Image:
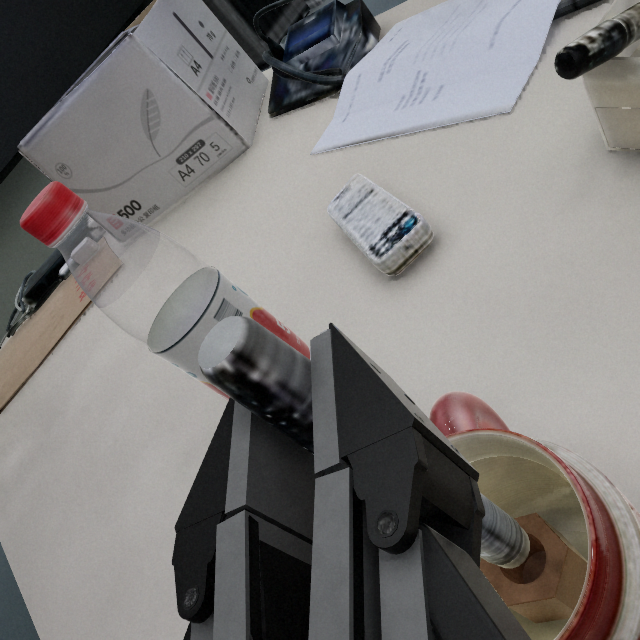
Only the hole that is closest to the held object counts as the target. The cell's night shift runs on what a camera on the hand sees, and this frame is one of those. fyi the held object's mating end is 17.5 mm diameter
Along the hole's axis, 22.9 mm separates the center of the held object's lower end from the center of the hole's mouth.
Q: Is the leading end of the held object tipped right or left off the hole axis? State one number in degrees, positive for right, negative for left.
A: -1

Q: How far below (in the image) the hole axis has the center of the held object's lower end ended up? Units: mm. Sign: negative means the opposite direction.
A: +4.8

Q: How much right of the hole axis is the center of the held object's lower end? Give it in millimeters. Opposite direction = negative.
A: +5.4

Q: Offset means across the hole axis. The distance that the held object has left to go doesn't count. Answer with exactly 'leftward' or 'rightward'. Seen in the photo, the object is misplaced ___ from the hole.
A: rightward

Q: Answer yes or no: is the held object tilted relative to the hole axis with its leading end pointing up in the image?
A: yes

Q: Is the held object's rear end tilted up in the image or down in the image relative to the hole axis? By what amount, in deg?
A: down, 2 degrees

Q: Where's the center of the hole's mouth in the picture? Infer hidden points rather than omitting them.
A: [521, 557]

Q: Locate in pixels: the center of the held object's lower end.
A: [510, 546]

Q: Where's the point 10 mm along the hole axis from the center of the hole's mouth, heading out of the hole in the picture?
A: [509, 549]

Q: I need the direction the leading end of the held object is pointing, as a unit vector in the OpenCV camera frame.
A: [0.62, 0.53, 0.57]

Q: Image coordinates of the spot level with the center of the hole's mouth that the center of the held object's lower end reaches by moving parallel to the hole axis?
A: [537, 566]

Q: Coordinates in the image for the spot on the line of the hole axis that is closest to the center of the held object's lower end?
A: [494, 538]

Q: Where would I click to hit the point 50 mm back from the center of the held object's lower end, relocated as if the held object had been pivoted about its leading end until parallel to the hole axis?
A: [438, 494]
